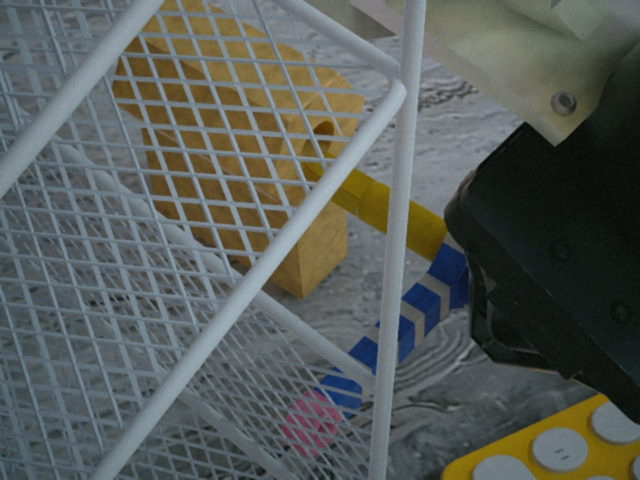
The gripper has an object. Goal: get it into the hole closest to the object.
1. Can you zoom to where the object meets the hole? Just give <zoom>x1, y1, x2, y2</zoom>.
<zoom>230, 80, 380, 230</zoom>
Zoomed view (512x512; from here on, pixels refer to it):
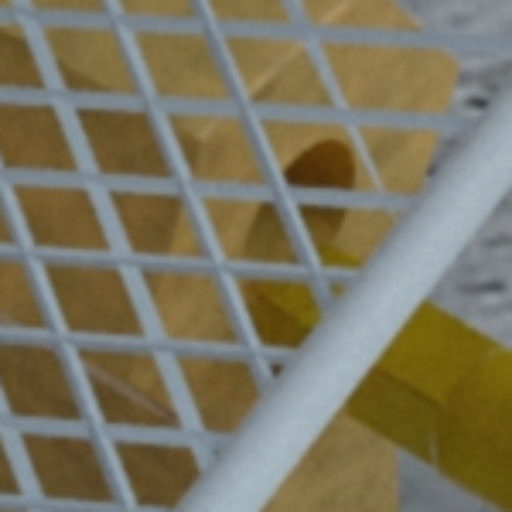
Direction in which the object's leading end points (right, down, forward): [-0.77, -0.48, 0.42]
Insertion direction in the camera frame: [-0.78, -0.46, 0.42]
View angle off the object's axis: 64 deg
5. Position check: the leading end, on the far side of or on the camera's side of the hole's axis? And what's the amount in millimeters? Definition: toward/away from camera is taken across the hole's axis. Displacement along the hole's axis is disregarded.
3 mm to the far side
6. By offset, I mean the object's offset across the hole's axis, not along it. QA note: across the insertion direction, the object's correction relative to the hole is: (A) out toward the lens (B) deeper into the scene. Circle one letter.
A
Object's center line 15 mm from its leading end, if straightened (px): (423, 376)
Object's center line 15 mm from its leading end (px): (422, 379)
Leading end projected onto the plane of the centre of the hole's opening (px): (278, 293)
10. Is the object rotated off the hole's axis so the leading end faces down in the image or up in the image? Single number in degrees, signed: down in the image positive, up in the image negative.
-1
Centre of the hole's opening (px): (298, 221)
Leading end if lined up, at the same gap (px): (299, 221)
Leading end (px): (279, 294)
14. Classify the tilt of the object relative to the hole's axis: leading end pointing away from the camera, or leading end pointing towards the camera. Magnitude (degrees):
0 deg
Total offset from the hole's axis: 7 mm
